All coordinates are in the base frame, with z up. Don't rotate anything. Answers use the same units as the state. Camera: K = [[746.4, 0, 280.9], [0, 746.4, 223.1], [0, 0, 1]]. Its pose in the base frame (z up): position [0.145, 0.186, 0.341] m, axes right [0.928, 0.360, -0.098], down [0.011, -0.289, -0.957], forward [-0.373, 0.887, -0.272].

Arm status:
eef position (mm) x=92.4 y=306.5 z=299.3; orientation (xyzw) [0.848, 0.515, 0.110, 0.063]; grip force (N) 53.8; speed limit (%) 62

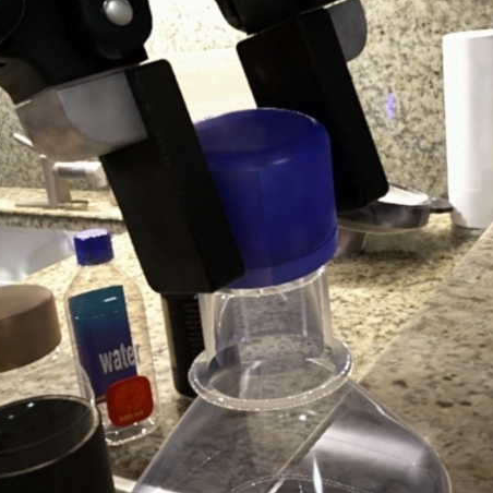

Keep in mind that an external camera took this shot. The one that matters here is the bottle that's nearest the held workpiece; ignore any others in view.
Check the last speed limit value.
62%
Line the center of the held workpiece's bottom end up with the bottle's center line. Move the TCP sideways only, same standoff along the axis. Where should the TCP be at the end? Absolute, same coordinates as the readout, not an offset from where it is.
x=92.4 y=306.9 z=299.3
